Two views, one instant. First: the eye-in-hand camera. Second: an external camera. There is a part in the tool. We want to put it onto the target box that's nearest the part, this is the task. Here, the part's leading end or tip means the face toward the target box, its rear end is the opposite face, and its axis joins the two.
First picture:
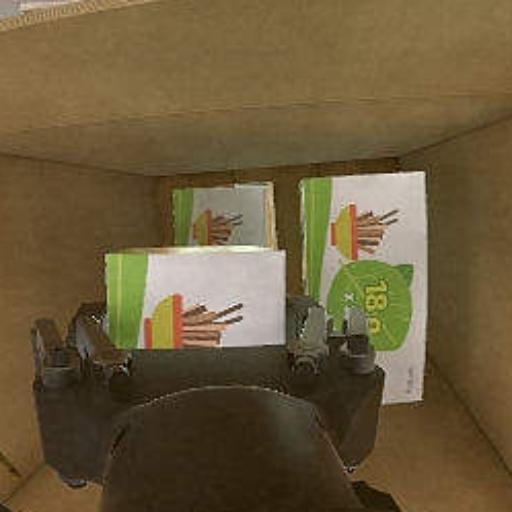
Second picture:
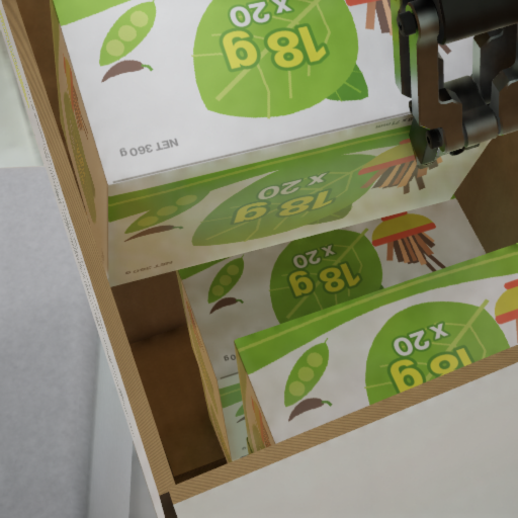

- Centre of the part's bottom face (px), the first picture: (192, 362)
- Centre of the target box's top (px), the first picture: (220, 278)
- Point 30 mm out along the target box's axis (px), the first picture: (213, 286)
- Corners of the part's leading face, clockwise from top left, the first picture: (129, 247), (251, 245), (251, 461), (137, 464)
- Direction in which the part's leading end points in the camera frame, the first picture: [-0.03, 0.12, 0.99]
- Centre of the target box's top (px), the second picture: (335, 269)
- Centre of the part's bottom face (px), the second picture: (256, 162)
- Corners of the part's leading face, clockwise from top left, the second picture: (60, 121), (388, 49), (449, 201), (108, 289)
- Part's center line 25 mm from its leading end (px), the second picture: (264, 132)
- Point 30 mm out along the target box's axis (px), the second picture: (336, 233)
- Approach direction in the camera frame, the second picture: [0.05, 0.55, 0.84]
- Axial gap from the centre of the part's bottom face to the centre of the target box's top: 94.5 mm
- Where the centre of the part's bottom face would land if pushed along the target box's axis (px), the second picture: (267, 287)
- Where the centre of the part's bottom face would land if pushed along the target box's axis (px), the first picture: (219, 319)
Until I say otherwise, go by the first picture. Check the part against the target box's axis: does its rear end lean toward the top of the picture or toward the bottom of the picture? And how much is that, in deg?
6° up
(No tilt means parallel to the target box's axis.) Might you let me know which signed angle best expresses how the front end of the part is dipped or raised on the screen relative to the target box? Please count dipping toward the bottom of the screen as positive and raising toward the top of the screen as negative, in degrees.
+6°
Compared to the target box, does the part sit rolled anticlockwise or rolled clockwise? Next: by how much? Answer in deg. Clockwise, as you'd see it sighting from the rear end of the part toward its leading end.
0°
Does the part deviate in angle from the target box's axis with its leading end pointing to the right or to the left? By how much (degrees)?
14° left
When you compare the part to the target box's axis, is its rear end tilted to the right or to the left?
Right
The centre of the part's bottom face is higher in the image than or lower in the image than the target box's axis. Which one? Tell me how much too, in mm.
33.5 mm lower
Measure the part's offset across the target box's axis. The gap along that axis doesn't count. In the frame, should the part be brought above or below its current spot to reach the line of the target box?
Above
